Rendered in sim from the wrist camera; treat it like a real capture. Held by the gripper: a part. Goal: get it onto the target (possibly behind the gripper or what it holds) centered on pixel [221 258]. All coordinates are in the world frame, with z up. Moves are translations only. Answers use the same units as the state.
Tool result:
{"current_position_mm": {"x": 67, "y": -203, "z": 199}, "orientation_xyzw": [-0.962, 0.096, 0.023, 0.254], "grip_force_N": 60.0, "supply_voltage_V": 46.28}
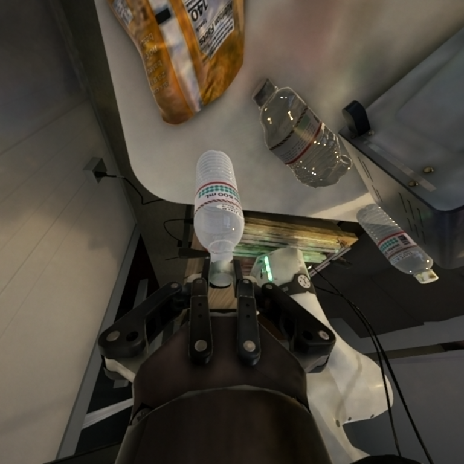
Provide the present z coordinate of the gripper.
199
